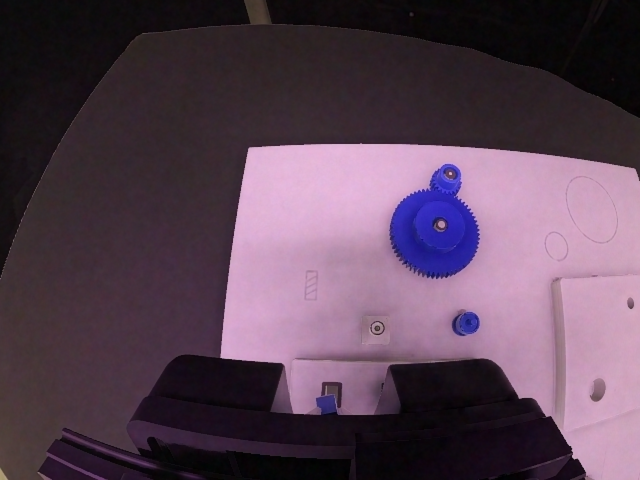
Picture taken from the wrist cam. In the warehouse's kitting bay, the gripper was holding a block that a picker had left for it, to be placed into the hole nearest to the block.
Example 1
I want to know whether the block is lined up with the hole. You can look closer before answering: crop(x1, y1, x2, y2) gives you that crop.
crop(290, 370, 390, 470)
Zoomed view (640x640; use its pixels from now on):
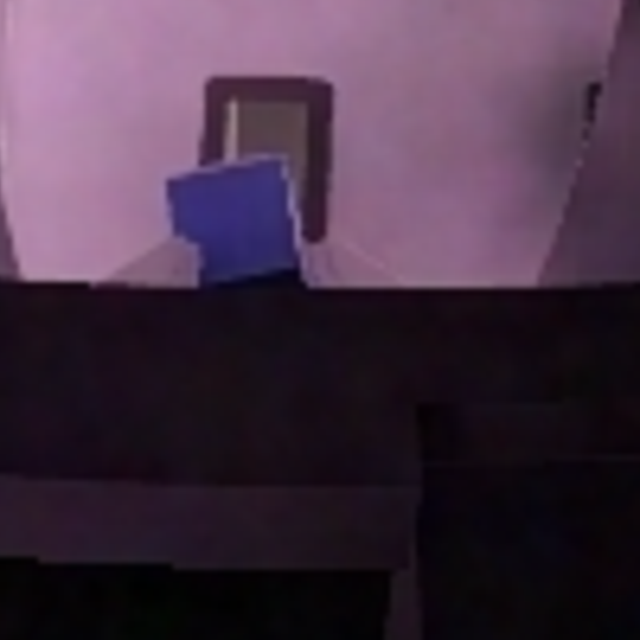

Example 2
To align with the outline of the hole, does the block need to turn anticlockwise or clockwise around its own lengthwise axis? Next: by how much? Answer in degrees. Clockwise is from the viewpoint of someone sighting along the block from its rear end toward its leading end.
Clockwise, 14°

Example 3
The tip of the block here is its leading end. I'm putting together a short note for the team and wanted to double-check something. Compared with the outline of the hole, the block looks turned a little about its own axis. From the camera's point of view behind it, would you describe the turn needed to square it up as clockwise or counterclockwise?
Clockwise

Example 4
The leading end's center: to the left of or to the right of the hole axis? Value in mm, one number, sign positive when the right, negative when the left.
0.2

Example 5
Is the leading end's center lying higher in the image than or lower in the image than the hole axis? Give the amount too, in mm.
Lower, 2.6 mm

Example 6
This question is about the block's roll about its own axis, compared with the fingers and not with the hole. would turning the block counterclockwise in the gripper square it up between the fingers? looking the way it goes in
no
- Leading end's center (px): (250, 261)
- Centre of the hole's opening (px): (263, 201)
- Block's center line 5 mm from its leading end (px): (250, 275)
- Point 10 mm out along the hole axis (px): (255, 218)
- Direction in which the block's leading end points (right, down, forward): [0.02, 0.30, 0.95]

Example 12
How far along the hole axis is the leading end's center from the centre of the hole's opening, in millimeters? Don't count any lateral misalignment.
Hard to tell from nearly end-on: probably 10 to 31 mm. A side view would help.
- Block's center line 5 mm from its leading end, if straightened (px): (245, 272)
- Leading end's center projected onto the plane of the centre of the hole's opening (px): (265, 228)
